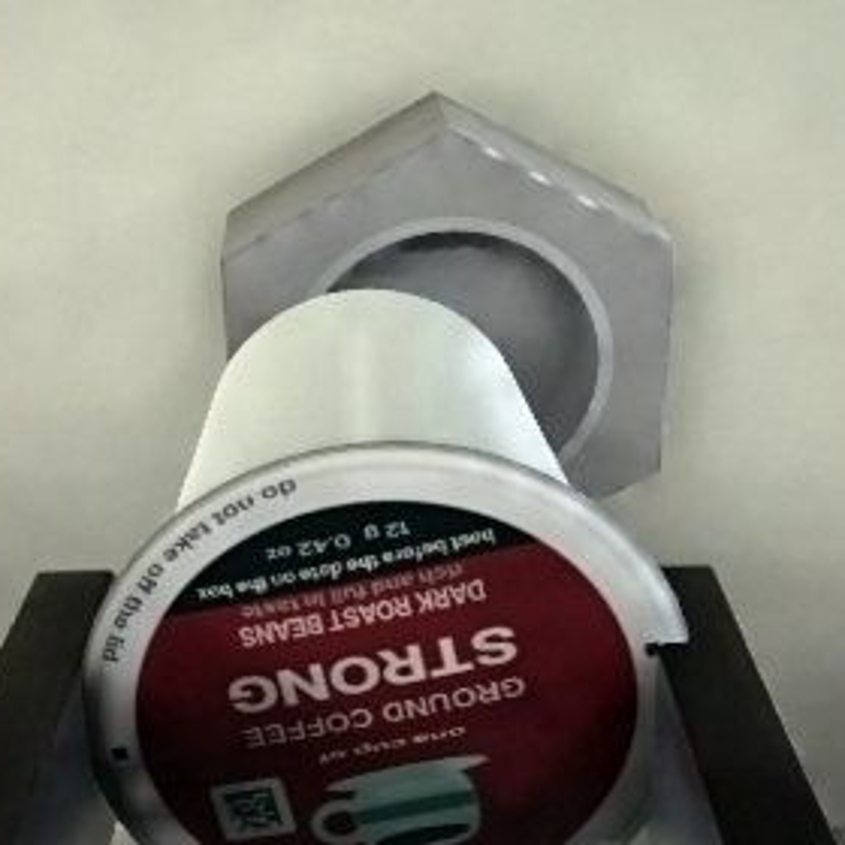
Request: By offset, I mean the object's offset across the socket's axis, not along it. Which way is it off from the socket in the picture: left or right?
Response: Left
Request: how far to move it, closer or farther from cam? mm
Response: farther, 3.2 mm
